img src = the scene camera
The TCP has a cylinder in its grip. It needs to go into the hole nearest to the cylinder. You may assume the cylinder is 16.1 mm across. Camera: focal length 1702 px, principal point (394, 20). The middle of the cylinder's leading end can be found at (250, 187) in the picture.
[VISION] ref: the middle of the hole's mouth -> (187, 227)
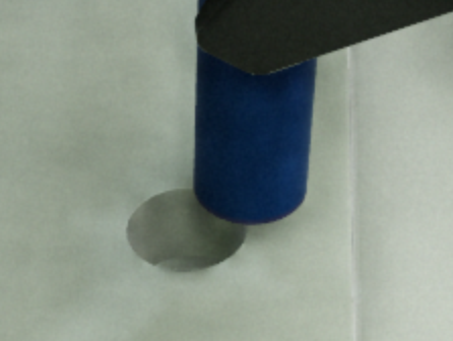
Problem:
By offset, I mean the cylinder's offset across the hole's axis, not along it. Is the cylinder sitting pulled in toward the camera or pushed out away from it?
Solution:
Pushed out away from the camera, 2.9 mm.
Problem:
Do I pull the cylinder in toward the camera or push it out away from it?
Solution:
Pull it in toward the camera, 2.9 mm.
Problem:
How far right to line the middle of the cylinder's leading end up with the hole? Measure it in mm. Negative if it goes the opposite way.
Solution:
-9.1
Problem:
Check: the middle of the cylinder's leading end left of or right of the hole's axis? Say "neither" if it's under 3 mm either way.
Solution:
right
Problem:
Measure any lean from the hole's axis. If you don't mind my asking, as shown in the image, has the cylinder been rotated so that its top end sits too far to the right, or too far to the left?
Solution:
Its top end sits 3° too far to the right.
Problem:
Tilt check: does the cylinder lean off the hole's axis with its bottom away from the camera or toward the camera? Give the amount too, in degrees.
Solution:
away, 1 degree
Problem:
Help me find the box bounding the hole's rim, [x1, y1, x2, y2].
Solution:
[127, 187, 246, 269]
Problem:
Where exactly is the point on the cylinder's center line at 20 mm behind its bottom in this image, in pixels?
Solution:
(255, 78)
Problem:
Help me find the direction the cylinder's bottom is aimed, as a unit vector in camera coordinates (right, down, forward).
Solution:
[-0.09, 0.80, 0.60]
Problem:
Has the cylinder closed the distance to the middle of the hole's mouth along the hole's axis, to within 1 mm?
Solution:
no
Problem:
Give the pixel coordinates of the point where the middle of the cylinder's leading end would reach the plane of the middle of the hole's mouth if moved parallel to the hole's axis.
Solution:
(250, 210)
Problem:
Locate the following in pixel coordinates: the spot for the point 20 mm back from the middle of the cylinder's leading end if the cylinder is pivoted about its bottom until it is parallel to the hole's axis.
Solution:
(249, 77)
